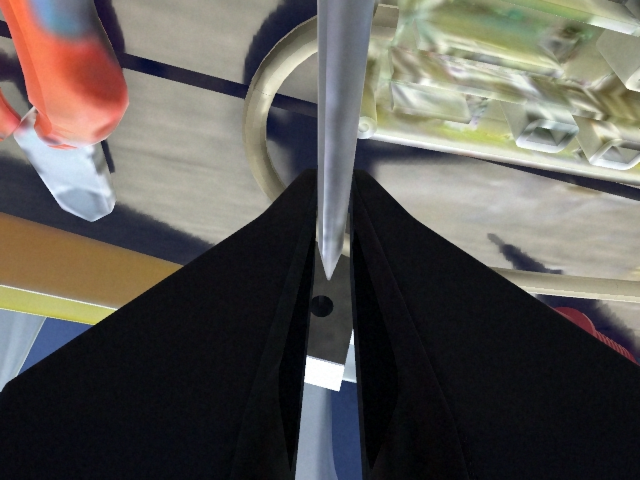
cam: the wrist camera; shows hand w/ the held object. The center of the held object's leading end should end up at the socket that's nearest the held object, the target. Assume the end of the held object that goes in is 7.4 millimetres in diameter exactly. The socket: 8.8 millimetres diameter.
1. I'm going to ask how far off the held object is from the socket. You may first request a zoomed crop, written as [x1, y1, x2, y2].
[260, 210, 410, 360]
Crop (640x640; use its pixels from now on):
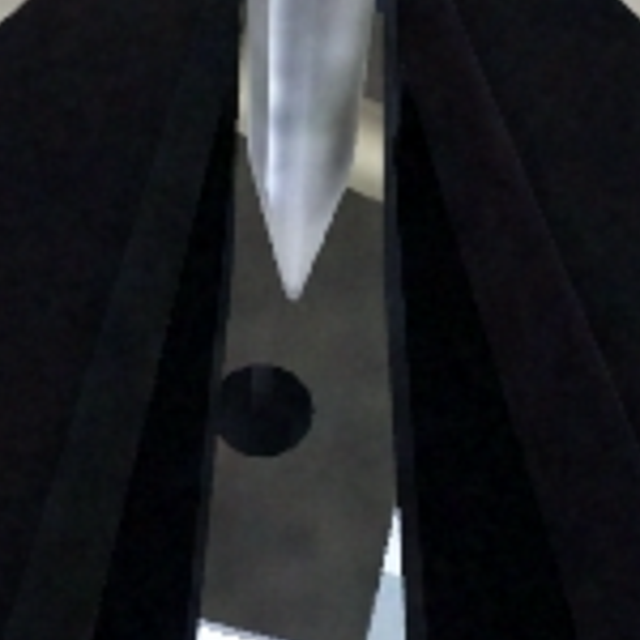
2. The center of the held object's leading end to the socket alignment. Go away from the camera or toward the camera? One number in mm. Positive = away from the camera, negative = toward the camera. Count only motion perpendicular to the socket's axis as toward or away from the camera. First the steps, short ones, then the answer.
Leading end at (292, 294), socket at (262, 409)
Gap along the axis ≈ 14.7 mm
Pushed straight in, it lands at (286, 381)
Its miss has a component of 29.9 px away from the camera
Scale that way ≈ 10.71 px/mm
Offset = 29.9 / 10.71 = 2.8 mm
Answer: -2.8
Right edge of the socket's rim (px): (314, 413)
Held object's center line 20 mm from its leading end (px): (301, 152)
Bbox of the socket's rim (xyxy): [210, 364, 314, 457]
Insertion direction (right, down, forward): [-0.02, 0.58, 0.81]
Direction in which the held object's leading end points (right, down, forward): [-0.01, 0.57, 0.82]
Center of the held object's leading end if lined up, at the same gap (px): (266, 324)
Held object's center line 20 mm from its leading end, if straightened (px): (303, 147)
